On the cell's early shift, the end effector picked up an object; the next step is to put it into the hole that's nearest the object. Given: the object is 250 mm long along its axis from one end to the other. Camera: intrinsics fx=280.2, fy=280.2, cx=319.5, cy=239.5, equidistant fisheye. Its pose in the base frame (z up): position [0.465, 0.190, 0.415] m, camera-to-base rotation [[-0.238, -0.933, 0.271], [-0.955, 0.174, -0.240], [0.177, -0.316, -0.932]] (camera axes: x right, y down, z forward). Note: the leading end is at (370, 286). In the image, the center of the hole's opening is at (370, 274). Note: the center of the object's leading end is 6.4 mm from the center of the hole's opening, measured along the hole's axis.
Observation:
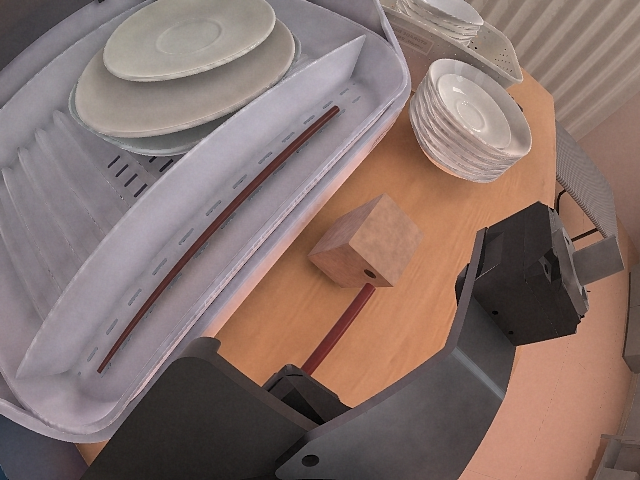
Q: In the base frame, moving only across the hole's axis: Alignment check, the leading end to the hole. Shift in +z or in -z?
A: -z
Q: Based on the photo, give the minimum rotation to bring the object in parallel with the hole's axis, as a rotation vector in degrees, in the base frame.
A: [1, 1, 2]
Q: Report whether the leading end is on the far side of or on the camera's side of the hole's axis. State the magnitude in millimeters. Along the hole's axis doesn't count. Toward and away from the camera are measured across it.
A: 2 mm to the camera's side
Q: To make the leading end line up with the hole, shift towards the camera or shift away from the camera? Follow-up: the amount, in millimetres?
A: 2 mm away
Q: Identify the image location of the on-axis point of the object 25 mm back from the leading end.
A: (343, 324)
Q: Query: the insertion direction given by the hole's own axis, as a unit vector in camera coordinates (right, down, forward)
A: [0.58, -0.73, 0.36]
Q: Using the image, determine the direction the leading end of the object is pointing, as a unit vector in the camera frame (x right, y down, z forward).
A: [0.61, -0.72, 0.34]
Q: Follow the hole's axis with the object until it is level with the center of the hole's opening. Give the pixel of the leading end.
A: (377, 277)
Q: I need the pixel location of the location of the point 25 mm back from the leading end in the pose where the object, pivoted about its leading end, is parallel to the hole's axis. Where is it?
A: (344, 325)
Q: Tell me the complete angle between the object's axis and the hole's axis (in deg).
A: 2
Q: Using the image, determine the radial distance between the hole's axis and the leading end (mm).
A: 5
